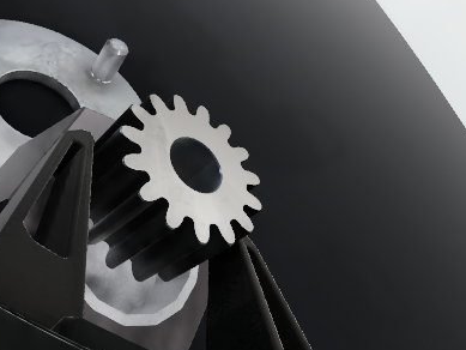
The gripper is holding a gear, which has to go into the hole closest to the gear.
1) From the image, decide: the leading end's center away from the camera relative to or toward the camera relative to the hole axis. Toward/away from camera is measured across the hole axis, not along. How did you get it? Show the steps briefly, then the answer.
Leading end at (138, 210), hole at (134, 234)
Gap along the axis ≈ 7.0 mm
Pushed straight in, it lands at (122, 216)
Its miss has a component of 6.2 px toward the camera
Scale that way ≈ 2.67 px/mm
Offset = 6.2 / 2.67 = 2.3 mm
Final answer: Toward
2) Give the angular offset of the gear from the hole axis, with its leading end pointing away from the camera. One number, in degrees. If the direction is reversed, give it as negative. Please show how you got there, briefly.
Leading end at (138, 210)
20 mm back along its center line: (183, 175)
If it were straight, that would be at (193, 190)
The difference has a component of 2.6 px toward the camera
At about 2.67 px/mm, that's 2.6 / 2.67 = 1.0 mm
Its rear end leans asin(1.0 / 20) = 3° that way, so its leading end points away from the camera
Final answer: 3
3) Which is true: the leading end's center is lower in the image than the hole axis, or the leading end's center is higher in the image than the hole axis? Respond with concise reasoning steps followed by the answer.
Leading end at (138, 210), hole at (134, 234)
Gap along the axis ≈ 7.0 mm
Pushed straight in, it lands at (122, 216)
Its miss has a component of 21.0 px up in the image
Scale that way ≈ 3.54 px/mm
Offset = 21.0 / 3.54 = 5.9 mm
Final answer: Higher
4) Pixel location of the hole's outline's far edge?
(186, 215)
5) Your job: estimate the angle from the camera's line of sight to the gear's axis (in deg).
43
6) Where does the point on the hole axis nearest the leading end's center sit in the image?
(151, 228)
